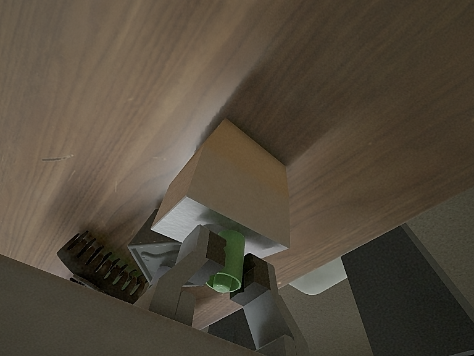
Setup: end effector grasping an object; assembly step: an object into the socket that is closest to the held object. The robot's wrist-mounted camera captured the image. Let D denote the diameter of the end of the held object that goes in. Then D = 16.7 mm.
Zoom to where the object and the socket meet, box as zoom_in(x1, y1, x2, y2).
zoom_in(180, 190, 290, 300)
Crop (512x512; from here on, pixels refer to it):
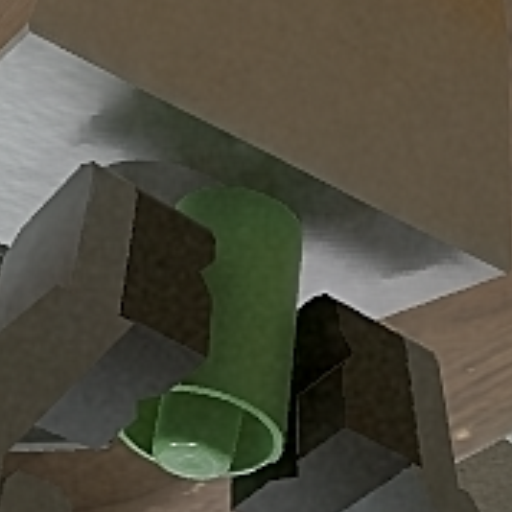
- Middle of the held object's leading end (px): [237, 228]
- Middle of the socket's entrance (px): [164, 200]
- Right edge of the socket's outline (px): [240, 214]
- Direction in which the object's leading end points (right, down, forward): [0.14, -0.61, 0.78]
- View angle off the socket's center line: 63°
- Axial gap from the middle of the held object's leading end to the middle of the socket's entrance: 2.7 mm
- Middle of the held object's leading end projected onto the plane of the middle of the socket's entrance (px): [240, 207]
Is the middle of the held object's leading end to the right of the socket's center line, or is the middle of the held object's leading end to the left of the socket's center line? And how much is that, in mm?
Right, 8.9 mm
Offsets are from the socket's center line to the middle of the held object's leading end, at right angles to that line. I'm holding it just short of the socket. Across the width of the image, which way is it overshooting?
To the right.
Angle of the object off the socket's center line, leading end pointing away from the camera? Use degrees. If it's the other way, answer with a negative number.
+10
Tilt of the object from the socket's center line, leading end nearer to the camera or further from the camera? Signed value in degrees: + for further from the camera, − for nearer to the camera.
+10
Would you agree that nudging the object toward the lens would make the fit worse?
Yes
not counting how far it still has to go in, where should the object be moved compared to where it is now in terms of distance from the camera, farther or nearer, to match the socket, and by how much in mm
farther, 1.7 mm
